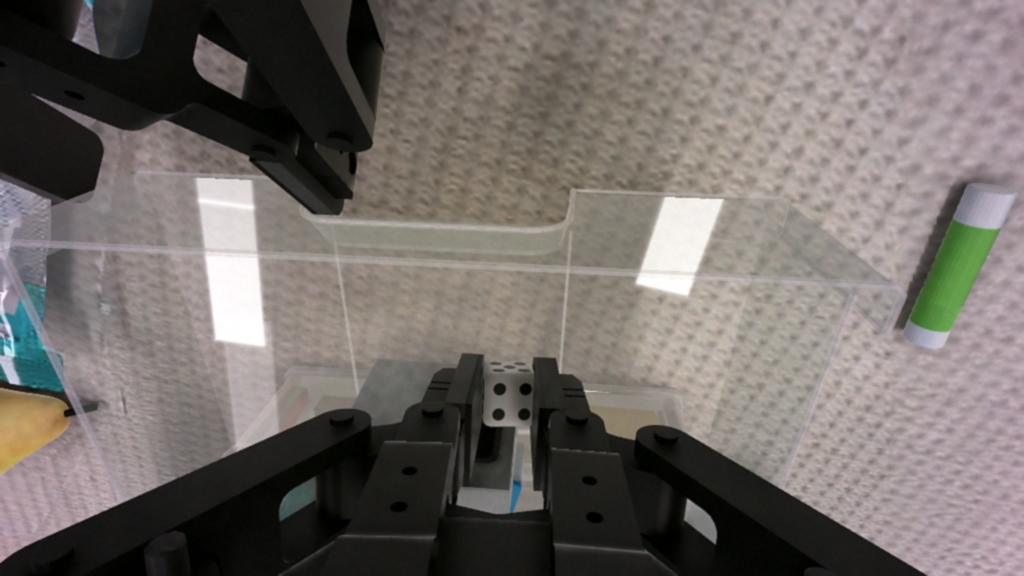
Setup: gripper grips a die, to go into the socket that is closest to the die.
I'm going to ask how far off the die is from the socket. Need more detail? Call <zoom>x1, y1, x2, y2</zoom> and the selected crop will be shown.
<zoom>420, 310, 680, 570</zoom>
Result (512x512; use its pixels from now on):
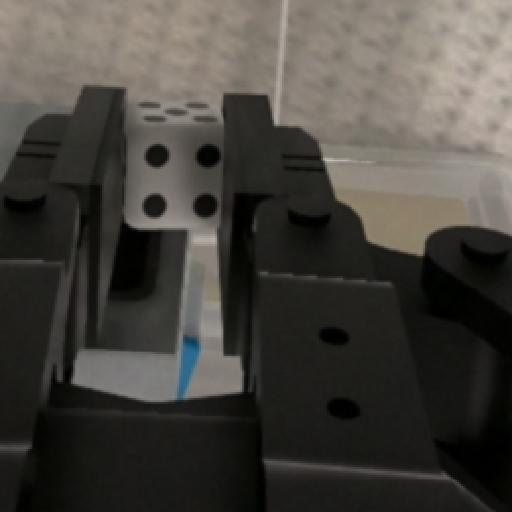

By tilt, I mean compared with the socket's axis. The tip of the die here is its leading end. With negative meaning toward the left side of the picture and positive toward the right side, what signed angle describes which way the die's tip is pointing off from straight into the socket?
-2°

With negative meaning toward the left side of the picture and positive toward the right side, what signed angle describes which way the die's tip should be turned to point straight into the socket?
+2°

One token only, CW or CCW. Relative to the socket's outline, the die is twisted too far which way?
CCW

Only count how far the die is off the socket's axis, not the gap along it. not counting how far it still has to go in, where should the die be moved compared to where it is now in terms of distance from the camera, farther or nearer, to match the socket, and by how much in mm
farther, 1.1 mm

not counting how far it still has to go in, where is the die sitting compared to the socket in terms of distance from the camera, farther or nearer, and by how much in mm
nearer, 1.1 mm

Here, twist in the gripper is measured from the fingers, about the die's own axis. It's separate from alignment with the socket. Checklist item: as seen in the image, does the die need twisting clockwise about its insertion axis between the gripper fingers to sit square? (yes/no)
Yes

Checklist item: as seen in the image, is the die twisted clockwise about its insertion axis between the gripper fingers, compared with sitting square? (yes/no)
No

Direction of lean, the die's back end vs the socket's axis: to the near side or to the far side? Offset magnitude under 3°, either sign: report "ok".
Far side

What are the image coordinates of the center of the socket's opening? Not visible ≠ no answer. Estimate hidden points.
x=82, y=237

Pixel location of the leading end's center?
x=171, y=213

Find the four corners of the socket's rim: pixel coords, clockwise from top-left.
x=31, y=188, x=155, y=197, x=141, y=292, x=2, y=281

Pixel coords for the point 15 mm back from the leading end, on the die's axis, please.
x=176, y=117

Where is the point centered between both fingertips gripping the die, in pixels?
x=171, y=167

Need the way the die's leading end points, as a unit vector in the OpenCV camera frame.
[-0.05, 0.99, 0.12]

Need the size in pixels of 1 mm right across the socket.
6.5

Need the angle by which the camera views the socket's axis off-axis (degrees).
47°

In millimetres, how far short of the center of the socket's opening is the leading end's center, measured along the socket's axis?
5.7 mm

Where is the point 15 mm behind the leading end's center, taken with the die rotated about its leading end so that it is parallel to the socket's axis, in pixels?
x=173, y=134

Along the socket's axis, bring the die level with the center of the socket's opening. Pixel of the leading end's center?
x=170, y=241

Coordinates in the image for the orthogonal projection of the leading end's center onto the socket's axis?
x=82, y=209
